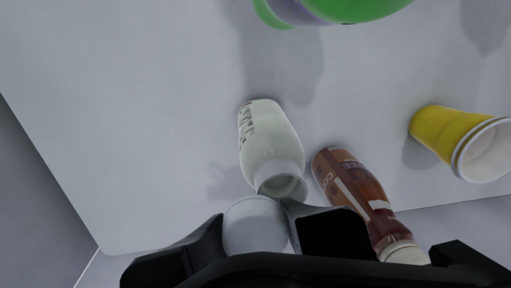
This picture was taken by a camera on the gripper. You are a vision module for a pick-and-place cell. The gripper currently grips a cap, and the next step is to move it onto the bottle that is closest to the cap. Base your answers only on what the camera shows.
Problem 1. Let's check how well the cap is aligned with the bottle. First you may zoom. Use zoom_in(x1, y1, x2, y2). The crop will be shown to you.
zoom_in(160, 78, 370, 288)
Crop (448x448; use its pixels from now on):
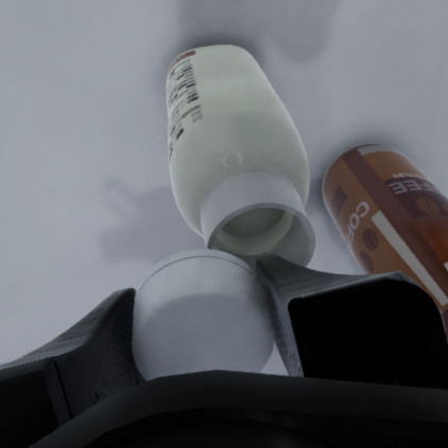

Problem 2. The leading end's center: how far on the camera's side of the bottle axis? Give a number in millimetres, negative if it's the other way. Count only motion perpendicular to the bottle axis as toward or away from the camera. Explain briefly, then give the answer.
Leading end at (199, 304), bottle at (261, 248)
Gap along the axis ≈ 7.0 mm
Pushed straight on, it lands at (197, 287)
Its miss has a component of 26.0 px further from the camera
Scale that way ≈ 2.5 px/mm
Offset = 26.0 / 2.5 = 10.4 mm
Answer: -10.4

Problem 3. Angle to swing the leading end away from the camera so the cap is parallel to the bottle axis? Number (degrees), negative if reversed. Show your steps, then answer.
If it were straight, the cap would be seen about 45° from end-on
It's seen about 40° from end-on
Its rear end leans 45 - 40 = 5° nearer to the camera, so its leading end points further from the camera
Answer: -5

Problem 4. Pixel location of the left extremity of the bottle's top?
(207, 259)

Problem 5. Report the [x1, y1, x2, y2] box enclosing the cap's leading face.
[134, 249, 263, 354]

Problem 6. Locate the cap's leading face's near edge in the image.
(187, 250)

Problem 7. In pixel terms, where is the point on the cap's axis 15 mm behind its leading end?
(203, 341)

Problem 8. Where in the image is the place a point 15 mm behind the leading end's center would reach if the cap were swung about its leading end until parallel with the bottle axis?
(203, 345)
